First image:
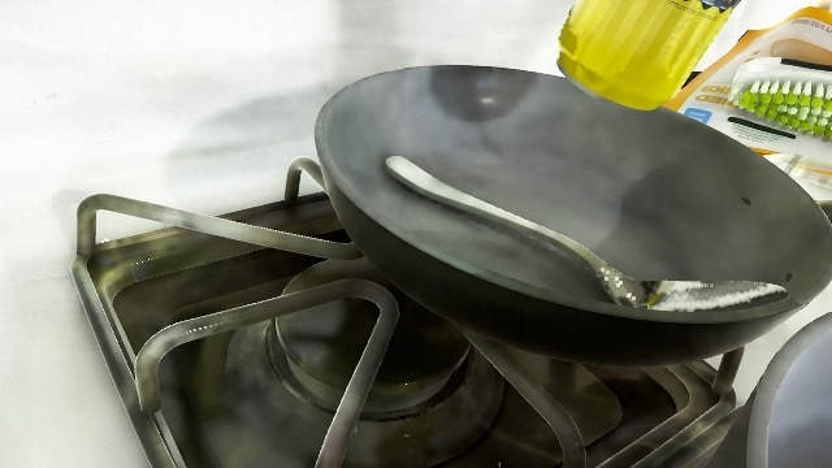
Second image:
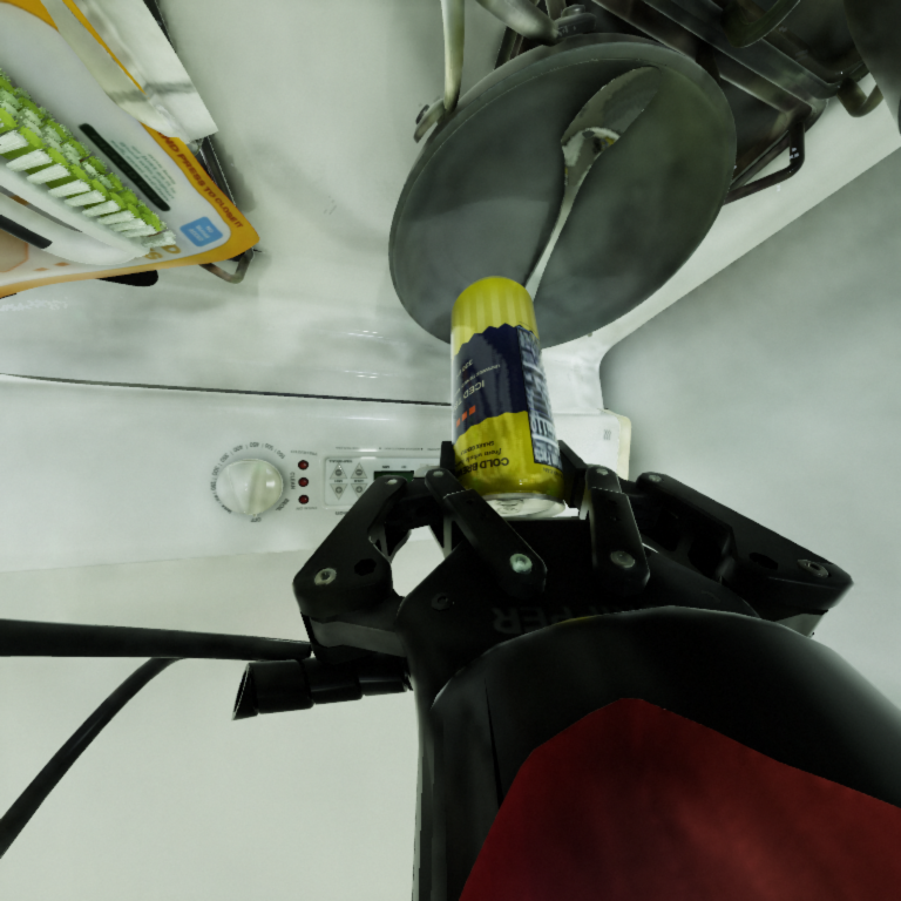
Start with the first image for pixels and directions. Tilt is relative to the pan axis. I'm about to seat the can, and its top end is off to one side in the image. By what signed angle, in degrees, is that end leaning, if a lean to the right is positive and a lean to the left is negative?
13°
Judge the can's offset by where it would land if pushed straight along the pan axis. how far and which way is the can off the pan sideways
6.0 mm right
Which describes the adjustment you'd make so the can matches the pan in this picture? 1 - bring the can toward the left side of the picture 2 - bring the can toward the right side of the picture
1
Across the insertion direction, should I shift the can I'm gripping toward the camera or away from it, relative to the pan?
I should shift it toward the camera.
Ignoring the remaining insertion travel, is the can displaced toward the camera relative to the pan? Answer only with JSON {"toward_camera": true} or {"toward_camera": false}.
{"toward_camera": false}
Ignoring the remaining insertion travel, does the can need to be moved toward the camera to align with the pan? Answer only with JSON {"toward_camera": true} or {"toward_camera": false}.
{"toward_camera": true}
